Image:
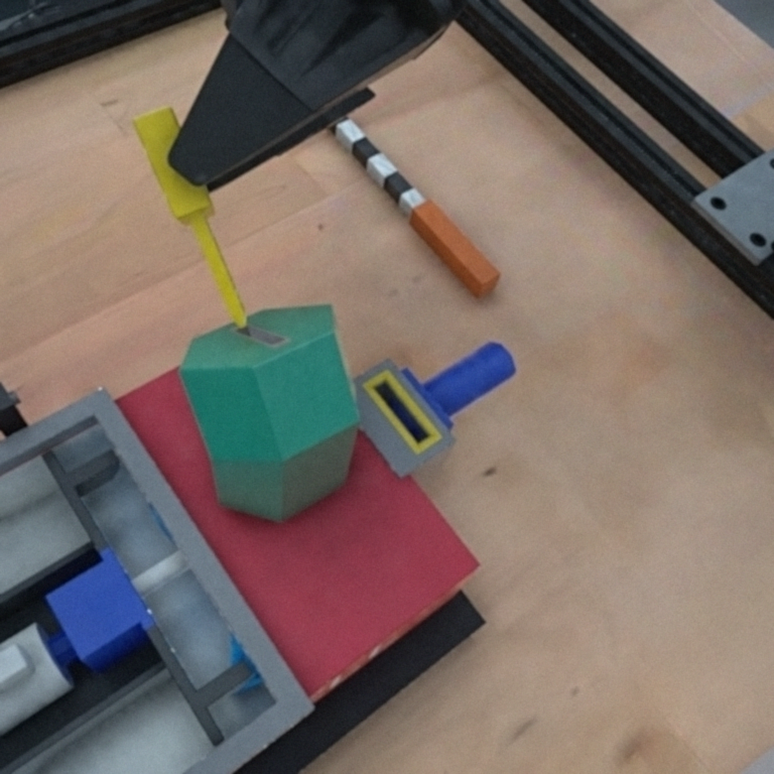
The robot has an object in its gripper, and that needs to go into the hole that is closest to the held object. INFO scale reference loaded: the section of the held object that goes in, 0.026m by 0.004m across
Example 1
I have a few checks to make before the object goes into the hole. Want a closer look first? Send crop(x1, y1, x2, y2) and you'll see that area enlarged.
crop(40, 20, 390, 370)
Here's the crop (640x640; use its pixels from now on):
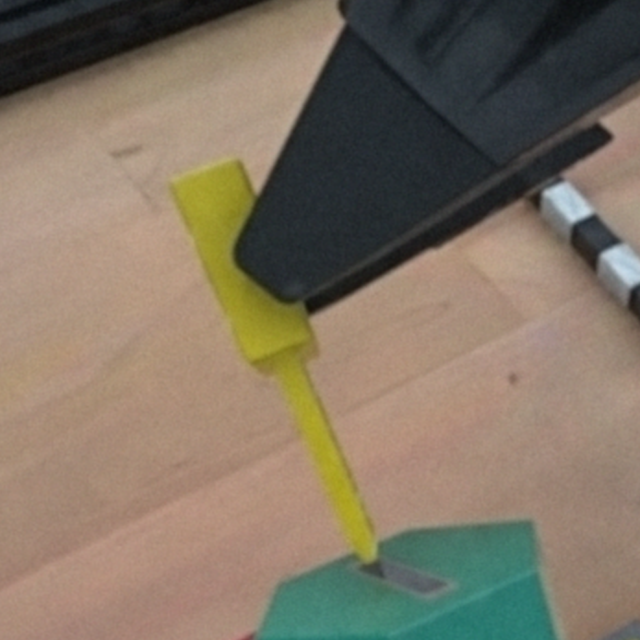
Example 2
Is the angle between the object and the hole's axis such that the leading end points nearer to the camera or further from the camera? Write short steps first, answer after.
If it were straight, the object would be seen about 74° from end-on
It's seen about 87° from end-on
Its back end leans 87 - 74 = 13° further from the camera, so its leading end points nearer to the camera
Answer: Nearer
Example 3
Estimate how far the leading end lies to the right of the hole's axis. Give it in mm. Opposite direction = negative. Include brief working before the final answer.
Leading end at (371, 557), hole at (399, 575)
Gap along the axis ≈ 4.3 mm
Pushed straight in, it lands at (379, 581)
Its miss has a component of 20.9 px to the left
Scale that way ≈ 6.23 px/mm
Offset = 20.9 / 6.23 = 3.4 mm
Answer: -3.4
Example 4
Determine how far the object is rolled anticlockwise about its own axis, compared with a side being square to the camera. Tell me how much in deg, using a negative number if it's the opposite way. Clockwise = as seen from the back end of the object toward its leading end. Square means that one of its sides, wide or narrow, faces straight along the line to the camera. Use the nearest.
-1
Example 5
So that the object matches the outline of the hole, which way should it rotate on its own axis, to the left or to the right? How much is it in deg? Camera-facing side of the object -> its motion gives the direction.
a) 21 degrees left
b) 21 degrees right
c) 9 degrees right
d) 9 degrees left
b
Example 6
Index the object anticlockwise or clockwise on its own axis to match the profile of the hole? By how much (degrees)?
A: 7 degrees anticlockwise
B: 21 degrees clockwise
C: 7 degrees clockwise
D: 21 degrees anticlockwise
D
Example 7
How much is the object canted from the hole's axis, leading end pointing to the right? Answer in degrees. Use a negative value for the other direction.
5
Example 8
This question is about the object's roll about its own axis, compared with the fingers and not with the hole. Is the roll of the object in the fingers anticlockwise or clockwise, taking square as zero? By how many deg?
10 degrees clockwise
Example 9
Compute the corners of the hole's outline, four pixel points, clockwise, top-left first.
(353, 568), (378, 558), (450, 583), (423, 595)
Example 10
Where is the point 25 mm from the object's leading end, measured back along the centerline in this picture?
(308, 410)
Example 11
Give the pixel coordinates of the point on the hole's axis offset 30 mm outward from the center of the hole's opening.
(342, 397)
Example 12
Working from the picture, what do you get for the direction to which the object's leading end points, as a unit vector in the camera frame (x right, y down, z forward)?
[0.36, 0.91, 0.19]
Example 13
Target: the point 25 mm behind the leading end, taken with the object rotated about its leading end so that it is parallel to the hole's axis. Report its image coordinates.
(323, 407)
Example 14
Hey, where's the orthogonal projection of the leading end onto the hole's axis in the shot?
(392, 551)
